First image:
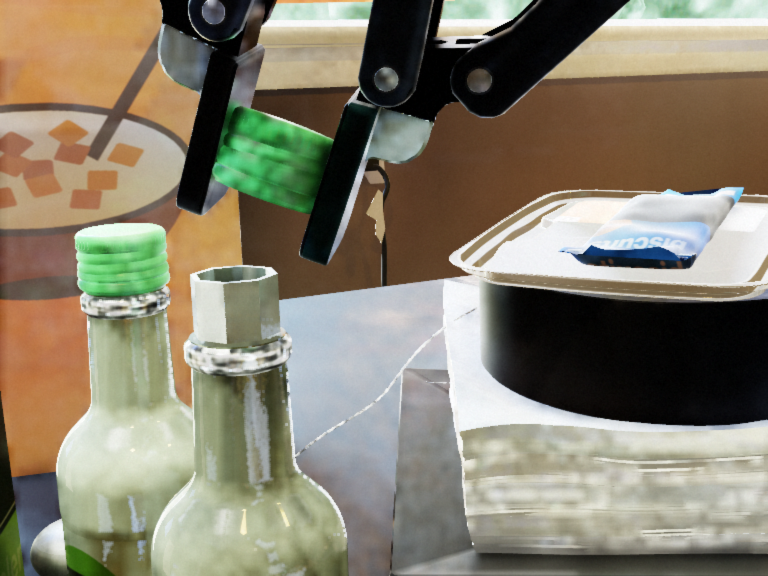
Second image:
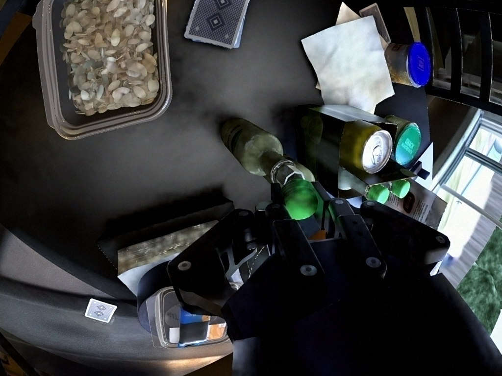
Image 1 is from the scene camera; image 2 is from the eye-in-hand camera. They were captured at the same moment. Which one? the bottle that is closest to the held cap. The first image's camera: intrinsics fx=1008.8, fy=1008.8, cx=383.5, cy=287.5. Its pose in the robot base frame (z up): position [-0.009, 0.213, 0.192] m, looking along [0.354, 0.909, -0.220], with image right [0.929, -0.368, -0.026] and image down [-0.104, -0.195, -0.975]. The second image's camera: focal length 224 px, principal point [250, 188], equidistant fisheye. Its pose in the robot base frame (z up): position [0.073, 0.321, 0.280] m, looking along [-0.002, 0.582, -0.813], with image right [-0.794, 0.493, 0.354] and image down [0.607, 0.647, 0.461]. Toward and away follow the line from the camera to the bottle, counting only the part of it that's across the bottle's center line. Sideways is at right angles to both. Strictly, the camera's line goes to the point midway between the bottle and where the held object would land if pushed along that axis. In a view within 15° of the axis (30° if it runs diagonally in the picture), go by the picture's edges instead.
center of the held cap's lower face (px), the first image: [264, 197]
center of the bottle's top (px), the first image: [233, 274]
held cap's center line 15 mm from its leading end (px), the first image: [286, 133]
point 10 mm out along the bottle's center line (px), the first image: [230, 231]
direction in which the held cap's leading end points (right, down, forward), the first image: [-0.34, 0.93, 0.10]
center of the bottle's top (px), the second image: [294, 182]
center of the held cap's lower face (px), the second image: [296, 191]
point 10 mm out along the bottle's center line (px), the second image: [300, 188]
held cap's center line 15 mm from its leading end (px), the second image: [300, 205]
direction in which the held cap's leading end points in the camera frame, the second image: [-0.01, -0.63, 0.77]
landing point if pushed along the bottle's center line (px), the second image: [284, 180]
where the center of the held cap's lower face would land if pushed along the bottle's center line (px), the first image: [268, 277]

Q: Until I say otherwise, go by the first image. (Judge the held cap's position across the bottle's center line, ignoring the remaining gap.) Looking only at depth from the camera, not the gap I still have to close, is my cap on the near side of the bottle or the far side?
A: It's on the near side.

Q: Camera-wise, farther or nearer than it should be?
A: Nearer

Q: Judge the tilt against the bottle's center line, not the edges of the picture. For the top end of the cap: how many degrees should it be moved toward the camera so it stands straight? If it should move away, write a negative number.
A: +3.2°

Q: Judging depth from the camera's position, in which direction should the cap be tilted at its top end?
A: Toward the camera's position

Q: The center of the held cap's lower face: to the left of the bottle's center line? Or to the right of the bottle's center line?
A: right

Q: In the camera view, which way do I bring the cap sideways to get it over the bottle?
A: To the left

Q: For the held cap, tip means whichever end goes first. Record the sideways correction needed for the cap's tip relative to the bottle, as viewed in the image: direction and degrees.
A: Right, 22.3°

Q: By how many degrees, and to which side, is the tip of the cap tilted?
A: 22.3° to the left
